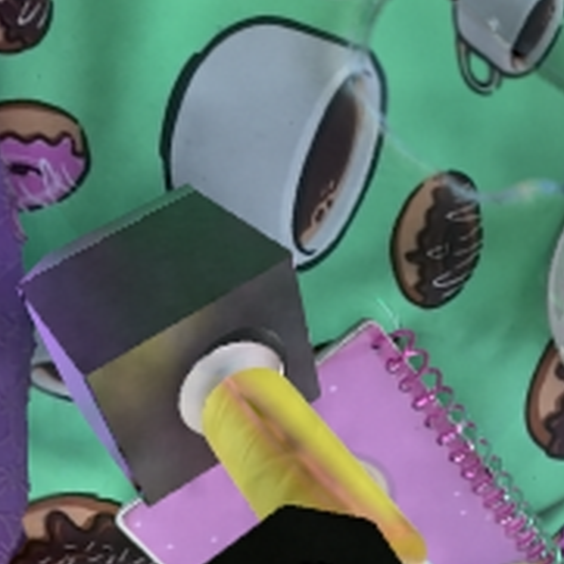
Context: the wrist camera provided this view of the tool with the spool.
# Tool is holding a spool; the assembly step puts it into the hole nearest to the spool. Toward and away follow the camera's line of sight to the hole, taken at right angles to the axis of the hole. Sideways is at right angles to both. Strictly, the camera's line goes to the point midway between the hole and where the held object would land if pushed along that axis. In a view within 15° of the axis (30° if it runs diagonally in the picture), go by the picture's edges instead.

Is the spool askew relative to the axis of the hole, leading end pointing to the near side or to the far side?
Far side

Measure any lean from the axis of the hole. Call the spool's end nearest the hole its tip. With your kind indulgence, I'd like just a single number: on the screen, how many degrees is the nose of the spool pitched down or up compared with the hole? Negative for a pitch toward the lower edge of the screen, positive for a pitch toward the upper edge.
+6°

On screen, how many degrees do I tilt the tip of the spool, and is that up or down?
6°, down

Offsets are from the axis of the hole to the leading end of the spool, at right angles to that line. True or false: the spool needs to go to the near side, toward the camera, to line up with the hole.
False

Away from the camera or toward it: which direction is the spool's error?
Toward the camera.

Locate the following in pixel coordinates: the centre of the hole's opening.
(235, 383)

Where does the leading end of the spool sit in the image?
(231, 389)

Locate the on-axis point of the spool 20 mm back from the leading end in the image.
(275, 448)

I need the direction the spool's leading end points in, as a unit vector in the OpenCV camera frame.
[-0.36, -0.44, 0.82]

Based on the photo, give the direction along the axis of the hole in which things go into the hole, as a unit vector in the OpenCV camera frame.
[-0.49, -0.43, 0.76]

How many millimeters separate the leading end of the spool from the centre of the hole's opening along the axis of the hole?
5.8 mm

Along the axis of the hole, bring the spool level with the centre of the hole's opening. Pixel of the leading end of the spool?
(216, 375)
